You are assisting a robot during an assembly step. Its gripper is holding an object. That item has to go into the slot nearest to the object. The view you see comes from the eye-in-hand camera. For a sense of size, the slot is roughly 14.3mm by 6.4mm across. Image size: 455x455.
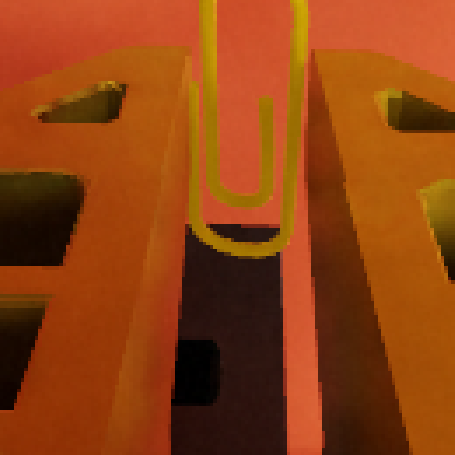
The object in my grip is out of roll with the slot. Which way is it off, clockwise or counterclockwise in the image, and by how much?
Clockwise, by 10°.
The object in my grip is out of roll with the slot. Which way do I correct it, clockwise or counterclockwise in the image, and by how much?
Counterclockwise, by 10°.
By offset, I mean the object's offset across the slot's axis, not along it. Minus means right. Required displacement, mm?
7.7 mm
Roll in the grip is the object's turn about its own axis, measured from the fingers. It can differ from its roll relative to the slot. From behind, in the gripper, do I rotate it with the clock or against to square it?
against
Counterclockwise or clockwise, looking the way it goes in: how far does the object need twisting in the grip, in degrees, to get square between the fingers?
counterclockwise, 10 degrees
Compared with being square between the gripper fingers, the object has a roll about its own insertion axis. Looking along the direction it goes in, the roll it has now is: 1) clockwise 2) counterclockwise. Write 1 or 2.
1
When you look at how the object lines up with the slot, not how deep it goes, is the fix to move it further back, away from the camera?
No
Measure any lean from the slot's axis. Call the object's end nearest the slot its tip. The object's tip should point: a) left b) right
a
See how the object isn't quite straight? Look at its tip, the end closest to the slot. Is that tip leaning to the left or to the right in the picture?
Right
